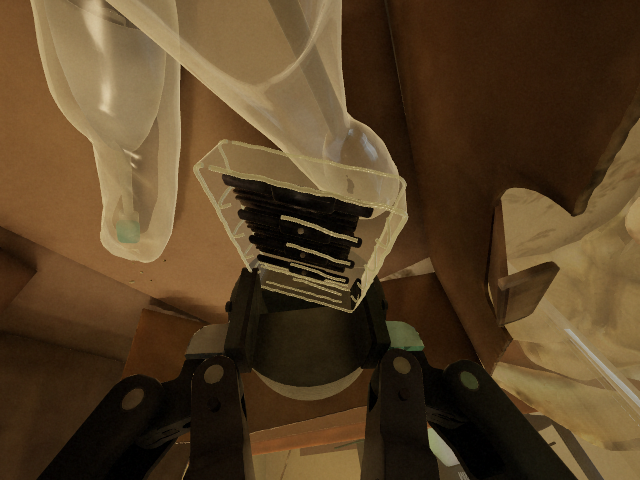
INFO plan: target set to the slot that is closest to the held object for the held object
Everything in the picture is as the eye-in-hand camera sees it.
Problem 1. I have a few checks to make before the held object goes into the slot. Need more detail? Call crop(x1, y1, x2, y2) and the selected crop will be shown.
crop(160, 80, 480, 400)
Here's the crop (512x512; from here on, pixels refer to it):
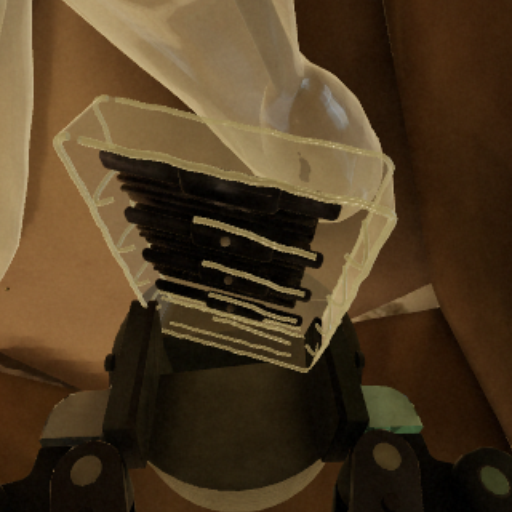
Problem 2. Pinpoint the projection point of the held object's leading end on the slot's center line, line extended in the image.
[235, 335]
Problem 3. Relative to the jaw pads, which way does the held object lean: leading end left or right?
Right
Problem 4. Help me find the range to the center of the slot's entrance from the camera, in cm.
12.6 cm
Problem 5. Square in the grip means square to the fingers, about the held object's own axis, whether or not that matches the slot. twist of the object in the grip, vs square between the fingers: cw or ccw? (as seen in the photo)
cw
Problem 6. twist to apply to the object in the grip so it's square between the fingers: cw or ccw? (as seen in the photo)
ccw
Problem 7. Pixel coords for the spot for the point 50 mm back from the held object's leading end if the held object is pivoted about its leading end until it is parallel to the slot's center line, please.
[228, 215]
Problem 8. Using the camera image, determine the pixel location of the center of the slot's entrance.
[236, 347]
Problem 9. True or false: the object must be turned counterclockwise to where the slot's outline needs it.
True
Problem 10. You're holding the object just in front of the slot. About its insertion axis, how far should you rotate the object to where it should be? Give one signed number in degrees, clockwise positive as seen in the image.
-22°
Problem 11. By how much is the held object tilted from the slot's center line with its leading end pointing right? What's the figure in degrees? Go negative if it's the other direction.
0
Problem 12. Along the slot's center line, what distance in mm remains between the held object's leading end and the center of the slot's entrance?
7.4 mm
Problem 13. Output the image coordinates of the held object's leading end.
[236, 336]
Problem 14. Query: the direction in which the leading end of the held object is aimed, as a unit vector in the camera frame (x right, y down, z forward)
[-0.03, 0.51, 0.86]
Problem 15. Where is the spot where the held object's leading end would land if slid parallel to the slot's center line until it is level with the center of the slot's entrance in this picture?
[237, 347]
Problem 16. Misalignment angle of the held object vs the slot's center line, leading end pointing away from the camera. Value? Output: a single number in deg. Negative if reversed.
10
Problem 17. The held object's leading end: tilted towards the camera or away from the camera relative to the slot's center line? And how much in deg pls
Away, 10 degrees
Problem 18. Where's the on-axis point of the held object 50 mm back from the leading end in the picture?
[231, 248]
